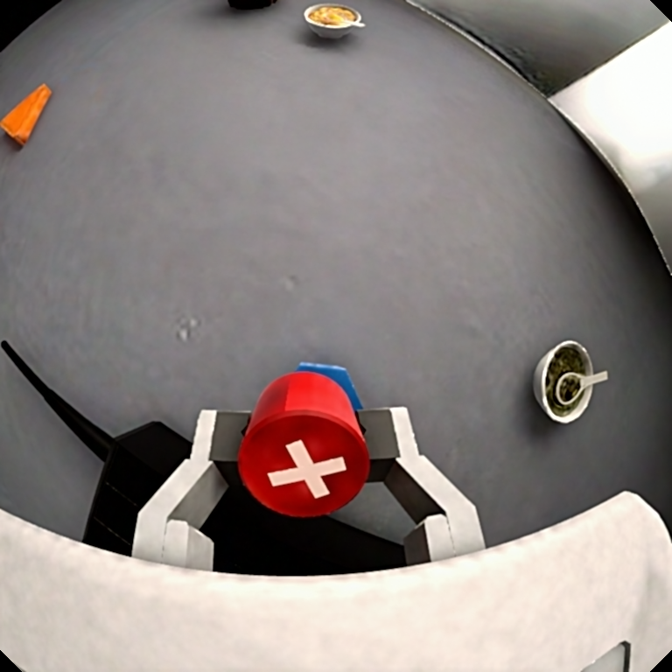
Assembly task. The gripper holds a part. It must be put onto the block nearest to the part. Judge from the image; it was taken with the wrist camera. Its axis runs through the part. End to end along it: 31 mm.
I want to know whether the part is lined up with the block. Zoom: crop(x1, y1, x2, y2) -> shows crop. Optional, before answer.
crop(180, 300, 410, 530)
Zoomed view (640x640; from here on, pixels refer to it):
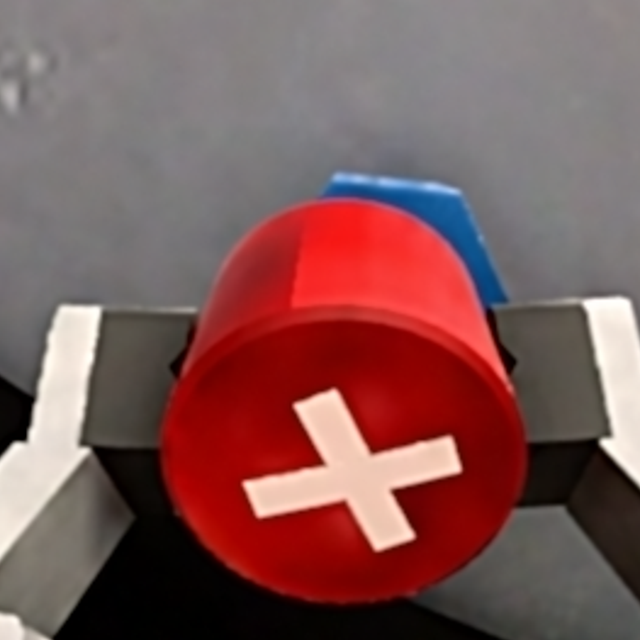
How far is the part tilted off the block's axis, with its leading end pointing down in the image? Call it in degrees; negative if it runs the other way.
-13
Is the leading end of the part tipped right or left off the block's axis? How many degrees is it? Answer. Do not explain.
0°
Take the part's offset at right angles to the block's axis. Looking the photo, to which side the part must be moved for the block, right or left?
Right
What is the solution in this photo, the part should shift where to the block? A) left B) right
B
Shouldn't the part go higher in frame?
Yes
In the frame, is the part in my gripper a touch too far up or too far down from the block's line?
down
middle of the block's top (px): (385, 297)
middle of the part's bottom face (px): (344, 326)
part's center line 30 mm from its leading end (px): (343, 470)
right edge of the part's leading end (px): (478, 324)
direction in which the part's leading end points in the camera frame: [-0.09, -0.16, 0.98]
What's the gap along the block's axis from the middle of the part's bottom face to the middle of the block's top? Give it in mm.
Hard to tell when looking along the axis: about 2 to 14 mm. A look from the side would settle it.
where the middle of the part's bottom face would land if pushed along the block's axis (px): (344, 308)
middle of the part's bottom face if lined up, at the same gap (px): (389, 314)
